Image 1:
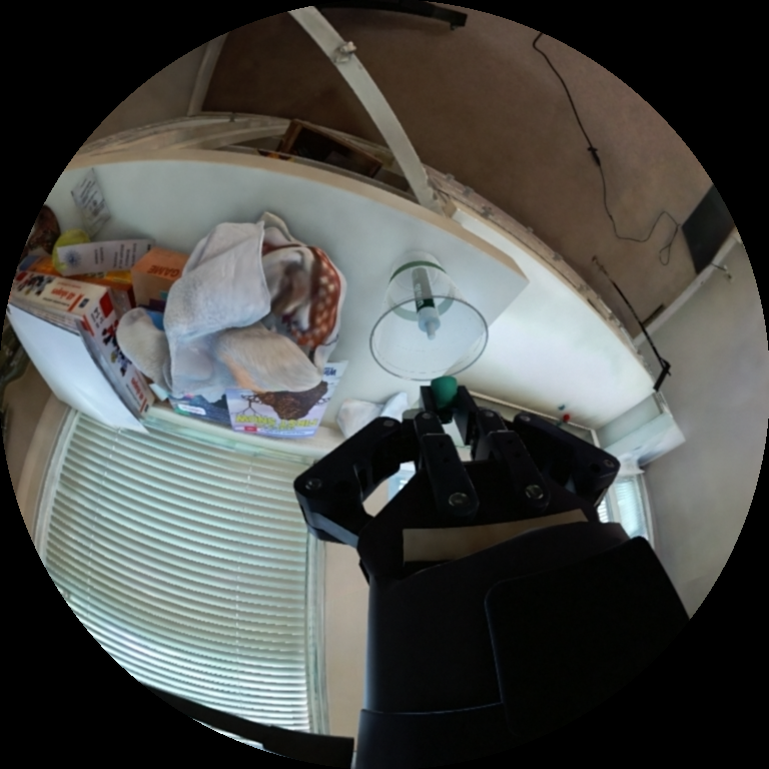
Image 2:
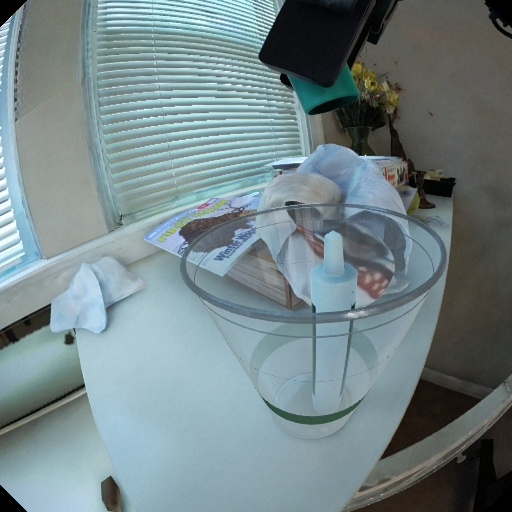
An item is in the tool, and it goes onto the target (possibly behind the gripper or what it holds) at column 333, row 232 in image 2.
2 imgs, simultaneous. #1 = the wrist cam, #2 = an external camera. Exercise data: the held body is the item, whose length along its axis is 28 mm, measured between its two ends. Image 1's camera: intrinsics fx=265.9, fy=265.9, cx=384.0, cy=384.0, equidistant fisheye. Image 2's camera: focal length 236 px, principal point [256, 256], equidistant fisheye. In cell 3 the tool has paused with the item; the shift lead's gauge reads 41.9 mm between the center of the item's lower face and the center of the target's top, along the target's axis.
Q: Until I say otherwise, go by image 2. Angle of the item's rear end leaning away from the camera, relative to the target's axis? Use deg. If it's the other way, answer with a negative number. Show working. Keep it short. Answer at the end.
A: If it were straight, the item would be seen about 100° from end-on
It's seen about 104° from end-on
Its rear end leans 104 - 100 = 4° farther from the camera, so its leading end points closer to the camera
=> 4
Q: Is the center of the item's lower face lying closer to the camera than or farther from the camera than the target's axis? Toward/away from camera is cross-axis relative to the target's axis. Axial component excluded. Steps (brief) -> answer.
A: Image 2: leading end at [333, 106], target at [333, 232]
Image 1: leading end at [443, 380], target at [431, 338]
Let g be the gap along the axis, d the offset away from image 2's camera, and s the offset to the right in image 2
s ≈ 3.4 mm
In image 2 it looks 38.8 mm out along the axis: 0.94 g + 0.33 d - 0.01 s = 38.8
In image 1 it looks 2.6 mm across the axis (right is positive): -0.98 d + 0.2 s = 2.6
Solving: g = 42.0 mm, d = -2.0 mm
=> Closer
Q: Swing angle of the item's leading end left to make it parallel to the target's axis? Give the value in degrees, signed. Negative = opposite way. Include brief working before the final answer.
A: Leading end at [333, 106]
10 mm back along its center line: [321, 78]
If it were straight, that would be at [328, 76]
The difference has a component of 7.1 px left
At about 3.2 px/mm, that's 7.1 / 3.2 = 2.2 mm
Its rear end leans asin(2.2 / 10) = 13° that way, so its leading end points right
=> 13
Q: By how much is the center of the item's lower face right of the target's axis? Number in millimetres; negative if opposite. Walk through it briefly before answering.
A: Leading end at [333, 106], target at [333, 232]
Gap along the axis ≈ 41.9 mm
Pushed straight on, it lands at [342, 234]
Its miss has a component of 9.7 px right
Scale that way ≈ 2.87 px/mm
Offset = 9.7 / 2.87 = 3.4 mm
=> 3.4
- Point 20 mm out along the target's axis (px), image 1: [435, 358]
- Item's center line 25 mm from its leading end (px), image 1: [444, 418]
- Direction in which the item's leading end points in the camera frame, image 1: [0.05, -0.92, 0.39]
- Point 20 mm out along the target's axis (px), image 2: [329, 174]
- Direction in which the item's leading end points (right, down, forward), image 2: [0.32, 0.91, 0.25]
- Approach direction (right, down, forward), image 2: [0.14, 0.91, 0.40]
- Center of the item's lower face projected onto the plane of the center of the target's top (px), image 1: [434, 335]
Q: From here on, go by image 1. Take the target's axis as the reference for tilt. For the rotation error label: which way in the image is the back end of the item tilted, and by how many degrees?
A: Left, 7°
